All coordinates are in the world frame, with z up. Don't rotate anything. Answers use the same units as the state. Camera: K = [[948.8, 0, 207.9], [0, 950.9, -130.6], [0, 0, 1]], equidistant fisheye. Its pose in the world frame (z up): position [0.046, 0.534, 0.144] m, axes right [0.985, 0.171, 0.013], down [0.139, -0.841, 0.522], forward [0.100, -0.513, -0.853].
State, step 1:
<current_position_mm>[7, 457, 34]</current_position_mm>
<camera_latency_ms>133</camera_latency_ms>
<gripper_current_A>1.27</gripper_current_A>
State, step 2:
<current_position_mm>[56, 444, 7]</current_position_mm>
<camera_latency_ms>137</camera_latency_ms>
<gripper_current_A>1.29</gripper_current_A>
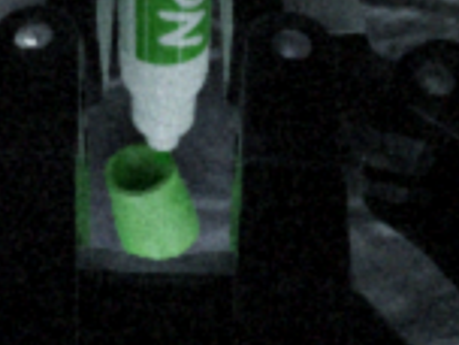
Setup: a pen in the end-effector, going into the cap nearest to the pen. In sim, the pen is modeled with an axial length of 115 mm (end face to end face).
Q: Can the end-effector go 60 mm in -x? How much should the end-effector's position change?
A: [-60, 0, 0]
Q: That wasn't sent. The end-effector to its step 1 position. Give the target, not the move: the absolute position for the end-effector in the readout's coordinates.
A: [7, 457, 34]
